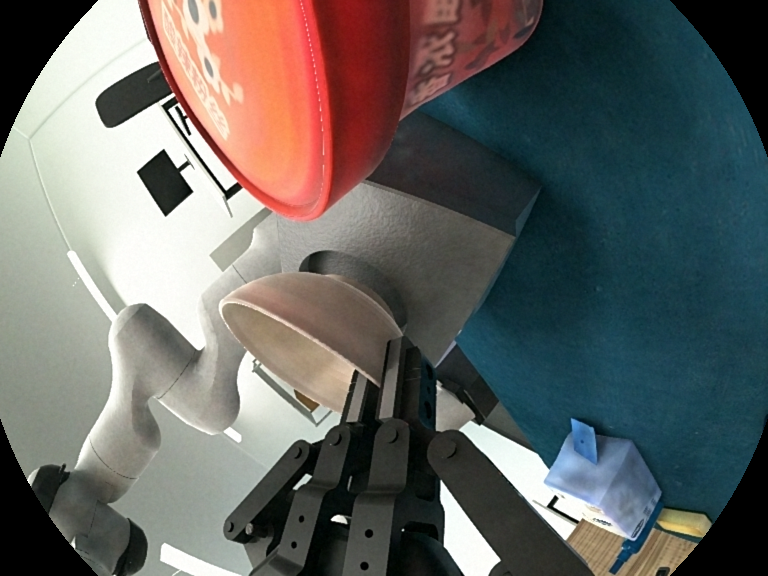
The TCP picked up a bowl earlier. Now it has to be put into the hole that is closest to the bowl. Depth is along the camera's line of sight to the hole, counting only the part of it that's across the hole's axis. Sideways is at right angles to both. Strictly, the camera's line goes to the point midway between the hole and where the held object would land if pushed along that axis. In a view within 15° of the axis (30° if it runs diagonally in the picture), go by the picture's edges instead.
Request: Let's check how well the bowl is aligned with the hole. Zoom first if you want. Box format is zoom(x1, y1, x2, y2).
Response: zoom(300, 180, 510, 390)
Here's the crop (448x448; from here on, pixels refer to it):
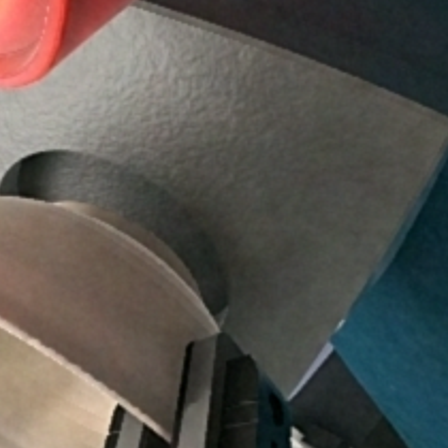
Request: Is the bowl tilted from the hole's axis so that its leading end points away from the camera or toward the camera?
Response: toward
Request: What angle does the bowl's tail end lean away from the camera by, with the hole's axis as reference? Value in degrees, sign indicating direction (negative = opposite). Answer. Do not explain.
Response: 6
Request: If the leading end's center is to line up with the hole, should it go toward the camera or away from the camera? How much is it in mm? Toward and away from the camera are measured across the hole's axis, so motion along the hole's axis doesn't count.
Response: 5.1 mm away
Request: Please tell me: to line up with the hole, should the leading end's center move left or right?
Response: left
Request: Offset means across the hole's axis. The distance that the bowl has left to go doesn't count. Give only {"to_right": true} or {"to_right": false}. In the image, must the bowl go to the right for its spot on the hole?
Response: {"to_right": false}
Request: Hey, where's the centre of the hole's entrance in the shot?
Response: [106, 263]
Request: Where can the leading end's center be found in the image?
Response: [116, 273]
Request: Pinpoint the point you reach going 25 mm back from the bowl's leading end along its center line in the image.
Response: [72, 341]
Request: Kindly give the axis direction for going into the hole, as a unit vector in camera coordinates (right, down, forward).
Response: [0.37, -0.64, 0.67]
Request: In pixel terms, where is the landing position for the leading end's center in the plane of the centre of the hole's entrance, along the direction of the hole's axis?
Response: [123, 262]
